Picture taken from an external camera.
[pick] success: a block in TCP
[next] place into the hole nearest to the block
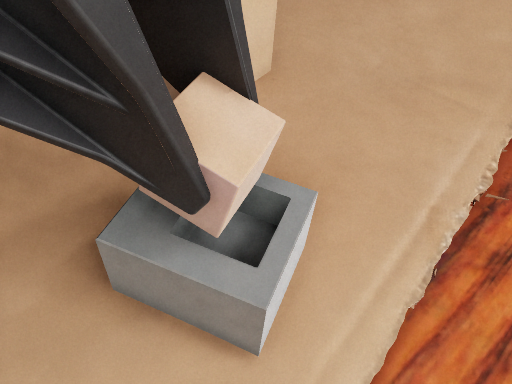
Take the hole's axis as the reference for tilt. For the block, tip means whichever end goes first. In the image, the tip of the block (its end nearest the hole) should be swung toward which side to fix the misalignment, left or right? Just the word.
right
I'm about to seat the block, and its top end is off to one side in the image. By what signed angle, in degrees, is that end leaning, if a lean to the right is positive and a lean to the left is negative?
11°
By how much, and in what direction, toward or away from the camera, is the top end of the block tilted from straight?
8° toward the camera
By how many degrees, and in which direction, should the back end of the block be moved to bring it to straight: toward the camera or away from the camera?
8°, away from the camera
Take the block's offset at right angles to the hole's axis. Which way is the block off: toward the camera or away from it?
Away from the camera, 8.1 mm.
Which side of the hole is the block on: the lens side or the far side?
the far side
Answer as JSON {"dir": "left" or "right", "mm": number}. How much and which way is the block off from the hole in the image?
{"dir": "left", "mm": 9.9}
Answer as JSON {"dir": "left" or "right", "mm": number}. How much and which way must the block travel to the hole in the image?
{"dir": "right", "mm": 9.9}
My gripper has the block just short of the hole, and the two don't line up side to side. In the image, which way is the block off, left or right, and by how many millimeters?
Left, 9.9 mm
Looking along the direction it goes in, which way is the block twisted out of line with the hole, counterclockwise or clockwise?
It's twisted 4° clockwise out of line.
